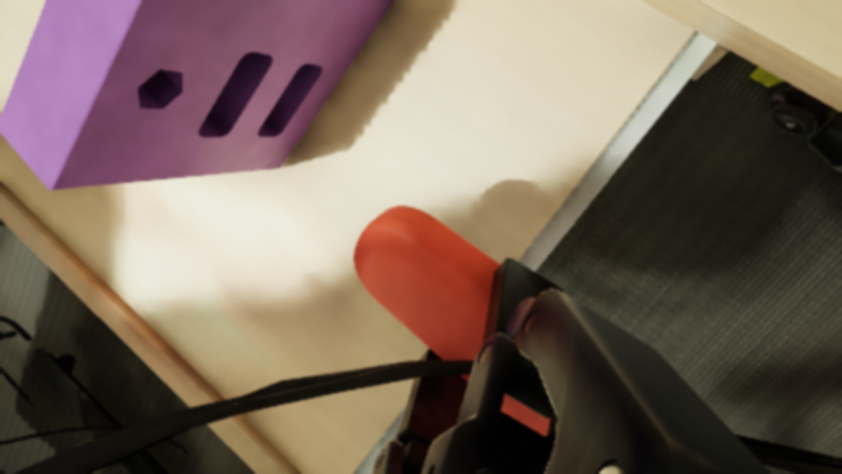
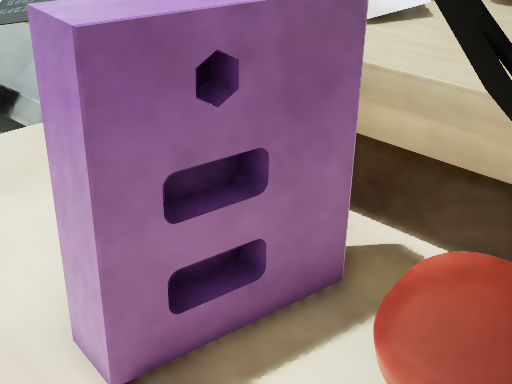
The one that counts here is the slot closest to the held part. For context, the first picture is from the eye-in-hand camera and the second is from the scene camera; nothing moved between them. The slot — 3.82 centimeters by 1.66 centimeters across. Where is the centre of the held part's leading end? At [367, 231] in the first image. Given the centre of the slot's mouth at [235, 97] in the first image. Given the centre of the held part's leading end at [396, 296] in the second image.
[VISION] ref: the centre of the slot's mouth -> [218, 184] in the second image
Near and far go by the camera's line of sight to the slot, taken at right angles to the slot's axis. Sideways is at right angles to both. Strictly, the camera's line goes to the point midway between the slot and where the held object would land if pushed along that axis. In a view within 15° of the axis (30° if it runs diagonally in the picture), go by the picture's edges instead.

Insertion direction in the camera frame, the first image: [-0.70, -0.70, 0.15]
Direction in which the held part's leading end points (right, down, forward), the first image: [-0.78, -0.61, 0.15]
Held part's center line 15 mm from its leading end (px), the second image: [455, 330]
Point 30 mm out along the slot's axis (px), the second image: [283, 225]
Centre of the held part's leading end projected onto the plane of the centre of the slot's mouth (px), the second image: [219, 184]
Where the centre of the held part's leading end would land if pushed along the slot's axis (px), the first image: [236, 96]
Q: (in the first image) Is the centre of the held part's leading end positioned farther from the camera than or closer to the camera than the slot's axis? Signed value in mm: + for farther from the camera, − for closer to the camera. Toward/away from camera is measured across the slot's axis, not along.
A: -0.1
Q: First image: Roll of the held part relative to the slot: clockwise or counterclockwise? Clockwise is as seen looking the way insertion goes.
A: Counterclockwise
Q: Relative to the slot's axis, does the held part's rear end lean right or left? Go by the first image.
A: Right
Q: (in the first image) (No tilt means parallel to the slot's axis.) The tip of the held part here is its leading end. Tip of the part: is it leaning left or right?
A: Left.
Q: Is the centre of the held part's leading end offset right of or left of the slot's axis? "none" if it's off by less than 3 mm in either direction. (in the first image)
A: none
